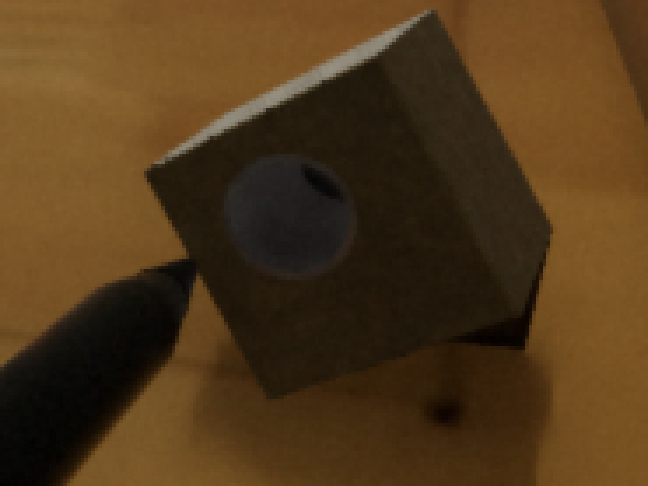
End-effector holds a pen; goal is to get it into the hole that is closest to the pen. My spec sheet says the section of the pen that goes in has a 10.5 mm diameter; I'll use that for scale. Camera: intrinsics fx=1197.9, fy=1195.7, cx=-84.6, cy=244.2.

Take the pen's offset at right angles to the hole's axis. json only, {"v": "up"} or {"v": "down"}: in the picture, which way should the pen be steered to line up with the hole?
{"v": "up"}

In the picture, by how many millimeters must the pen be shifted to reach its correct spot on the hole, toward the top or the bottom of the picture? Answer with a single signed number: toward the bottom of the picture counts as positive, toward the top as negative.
-1.2 mm

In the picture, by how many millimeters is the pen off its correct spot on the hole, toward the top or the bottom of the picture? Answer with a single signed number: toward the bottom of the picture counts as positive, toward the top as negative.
+1.2 mm

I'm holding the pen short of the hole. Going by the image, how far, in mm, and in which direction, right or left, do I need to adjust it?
5.6 mm, right

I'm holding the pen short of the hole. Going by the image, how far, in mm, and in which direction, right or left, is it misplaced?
5.6 mm, left
